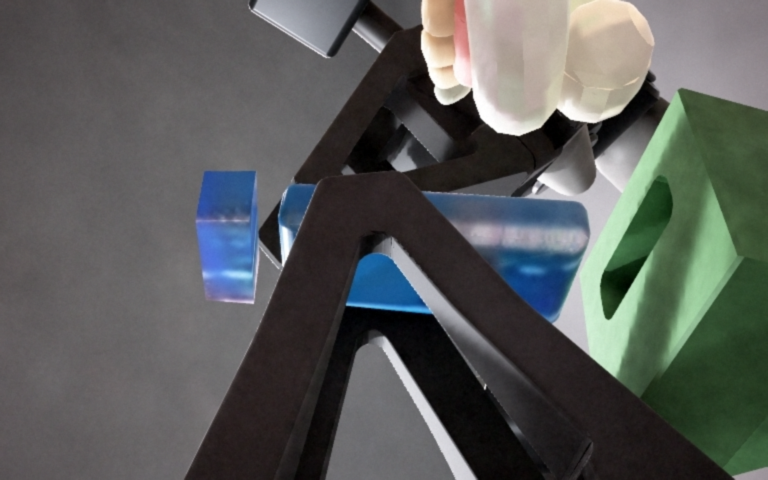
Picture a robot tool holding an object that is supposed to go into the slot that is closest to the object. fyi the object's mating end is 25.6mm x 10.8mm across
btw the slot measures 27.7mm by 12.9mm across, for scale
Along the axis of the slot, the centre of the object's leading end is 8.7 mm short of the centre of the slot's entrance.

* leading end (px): [574, 264]
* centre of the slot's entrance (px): [633, 248]
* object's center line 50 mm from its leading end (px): [290, 244]
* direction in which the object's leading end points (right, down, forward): [0.99, 0.07, 0.07]

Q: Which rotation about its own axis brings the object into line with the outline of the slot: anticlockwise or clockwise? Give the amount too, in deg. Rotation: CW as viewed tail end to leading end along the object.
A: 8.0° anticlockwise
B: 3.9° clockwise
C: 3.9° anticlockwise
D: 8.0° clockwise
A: A

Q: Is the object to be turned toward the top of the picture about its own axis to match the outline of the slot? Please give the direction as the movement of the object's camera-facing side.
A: yes

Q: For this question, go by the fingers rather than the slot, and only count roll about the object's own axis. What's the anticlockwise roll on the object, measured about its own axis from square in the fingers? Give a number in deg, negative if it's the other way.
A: 5.7

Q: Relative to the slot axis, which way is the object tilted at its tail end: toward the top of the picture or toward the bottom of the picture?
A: down

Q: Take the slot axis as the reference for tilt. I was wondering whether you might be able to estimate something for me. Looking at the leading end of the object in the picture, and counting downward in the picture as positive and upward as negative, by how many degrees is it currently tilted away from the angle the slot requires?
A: -9.9°

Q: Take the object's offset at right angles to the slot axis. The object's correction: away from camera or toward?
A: Toward the camera.
